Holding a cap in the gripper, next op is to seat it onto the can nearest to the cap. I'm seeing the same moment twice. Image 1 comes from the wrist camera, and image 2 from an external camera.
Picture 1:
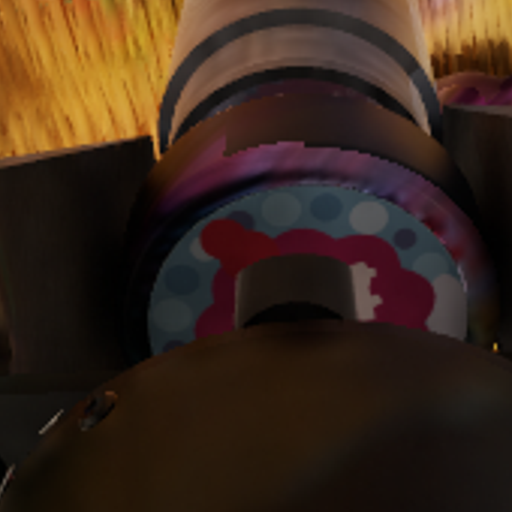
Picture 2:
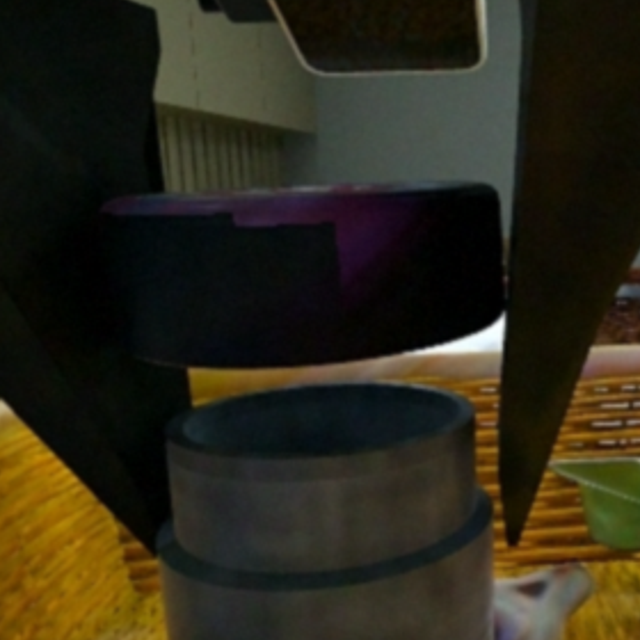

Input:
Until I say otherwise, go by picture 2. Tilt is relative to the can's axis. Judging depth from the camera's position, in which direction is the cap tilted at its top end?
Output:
Toward the camera's position

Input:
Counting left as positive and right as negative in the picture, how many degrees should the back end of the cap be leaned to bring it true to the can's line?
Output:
-3°

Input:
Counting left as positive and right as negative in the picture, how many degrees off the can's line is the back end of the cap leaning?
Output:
3°

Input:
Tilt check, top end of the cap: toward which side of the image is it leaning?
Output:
Left

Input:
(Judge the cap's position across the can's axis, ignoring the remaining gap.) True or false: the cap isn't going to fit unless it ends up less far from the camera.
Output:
True

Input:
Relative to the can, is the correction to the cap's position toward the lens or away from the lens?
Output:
Toward the lens

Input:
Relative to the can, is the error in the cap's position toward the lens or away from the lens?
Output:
Away from the lens
